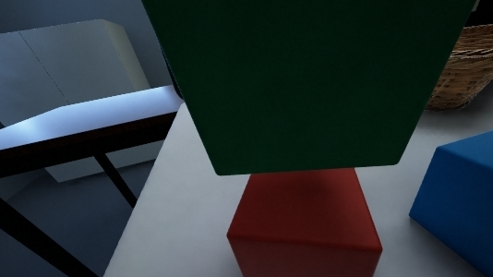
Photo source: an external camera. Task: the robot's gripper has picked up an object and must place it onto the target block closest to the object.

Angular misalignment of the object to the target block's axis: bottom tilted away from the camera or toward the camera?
away
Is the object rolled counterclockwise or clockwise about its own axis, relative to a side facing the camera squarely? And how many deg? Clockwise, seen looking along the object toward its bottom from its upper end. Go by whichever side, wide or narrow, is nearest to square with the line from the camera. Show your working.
Across its bottom, its midline runs from (230, 133) to (366, 120)
Square to the camera, that would run from (230, 131) to (367, 122)
So it's rolled about 4° counterclockwise
So: 4° counterclockwise
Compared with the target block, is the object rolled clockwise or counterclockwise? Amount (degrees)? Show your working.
Across its bottom, its midline runs from (230, 133) to (366, 120)
Matched to the target block, that would run from (231, 129) to (368, 124)
So it's rolled about 7° counterclockwise
So: 7° counterclockwise
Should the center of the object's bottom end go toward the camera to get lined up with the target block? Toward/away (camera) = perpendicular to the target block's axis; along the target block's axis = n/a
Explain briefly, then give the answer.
Bottom at (294, 127), target block at (299, 189)
Gap along the axis ≈ 25.7 mm
Pushed straight on, it lands at (297, 180)
Its miss has a component of 9.2 px away from the camera
Scale that way ≈ 1.49 px/mm
Offset = 9.2 / 1.49 = 6.2 mm
So: yes
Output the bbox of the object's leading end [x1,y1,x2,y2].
[215, 93, 399, 178]
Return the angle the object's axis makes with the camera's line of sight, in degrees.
58
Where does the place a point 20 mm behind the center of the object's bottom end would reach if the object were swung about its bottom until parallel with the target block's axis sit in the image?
(291, 67)
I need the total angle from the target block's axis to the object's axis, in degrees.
9
